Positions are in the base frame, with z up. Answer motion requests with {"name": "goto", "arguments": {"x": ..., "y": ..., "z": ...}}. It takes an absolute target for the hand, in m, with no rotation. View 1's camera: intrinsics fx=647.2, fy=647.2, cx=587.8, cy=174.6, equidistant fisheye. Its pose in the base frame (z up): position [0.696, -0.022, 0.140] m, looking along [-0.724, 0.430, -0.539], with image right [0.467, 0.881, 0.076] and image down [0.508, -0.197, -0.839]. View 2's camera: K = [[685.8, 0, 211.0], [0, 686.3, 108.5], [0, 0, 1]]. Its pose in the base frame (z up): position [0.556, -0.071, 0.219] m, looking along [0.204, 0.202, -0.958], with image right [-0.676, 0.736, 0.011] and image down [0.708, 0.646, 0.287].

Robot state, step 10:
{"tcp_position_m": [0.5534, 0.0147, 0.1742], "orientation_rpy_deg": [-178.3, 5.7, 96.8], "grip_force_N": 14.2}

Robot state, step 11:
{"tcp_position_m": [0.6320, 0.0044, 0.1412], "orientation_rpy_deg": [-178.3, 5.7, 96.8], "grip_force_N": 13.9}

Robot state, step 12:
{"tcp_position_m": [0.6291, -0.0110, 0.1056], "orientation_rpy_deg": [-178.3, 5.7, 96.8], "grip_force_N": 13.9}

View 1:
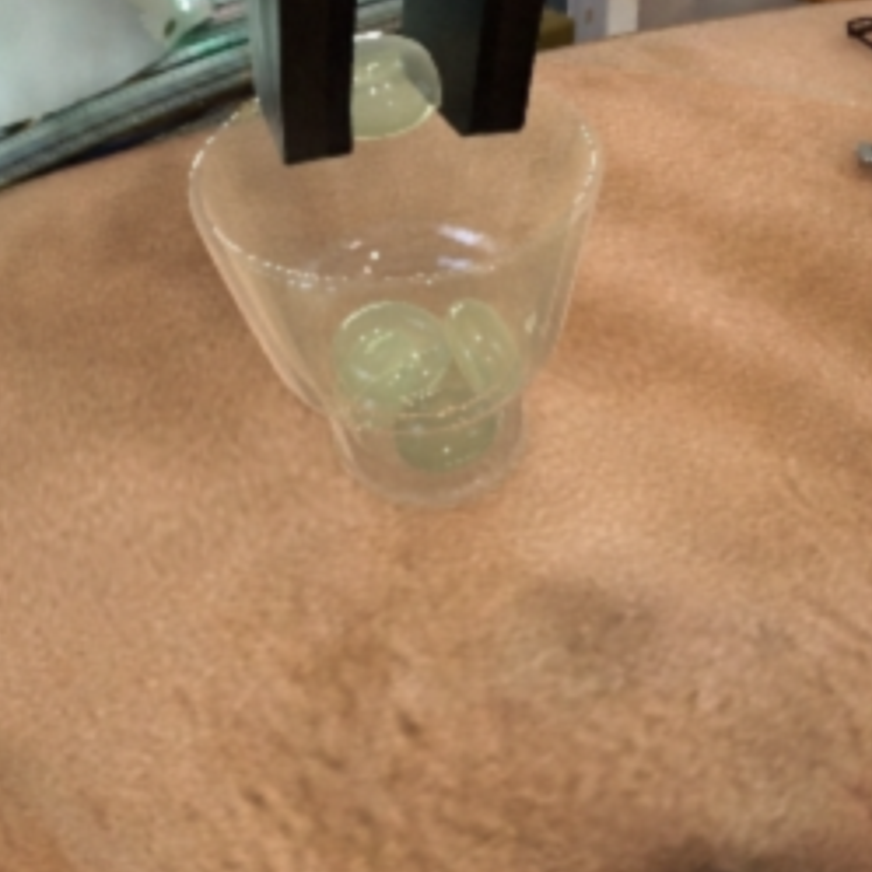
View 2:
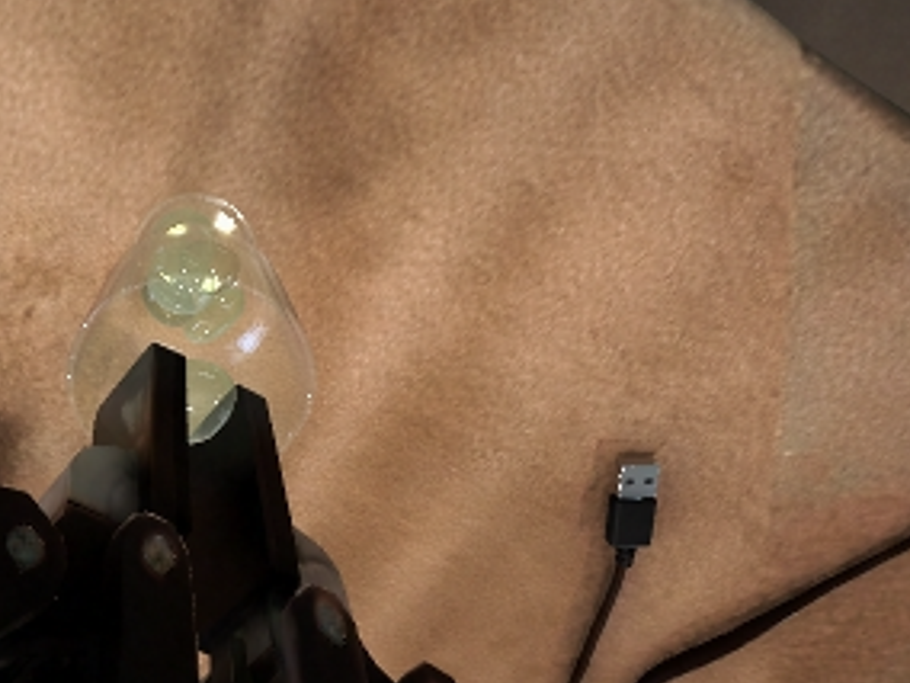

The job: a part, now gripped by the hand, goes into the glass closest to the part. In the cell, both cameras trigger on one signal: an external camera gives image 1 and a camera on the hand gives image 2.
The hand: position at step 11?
[0.6320, 0.0044, 0.1412]

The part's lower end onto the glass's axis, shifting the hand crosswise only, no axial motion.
{"name": "goto", "arguments": {"x": 0.6306, "y": -0.0091, "z": 0.1056}}

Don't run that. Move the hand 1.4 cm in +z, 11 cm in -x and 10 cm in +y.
{"name": "goto", "arguments": {"x": 0.5191, "y": 0.0890, "z": 0.1196}}
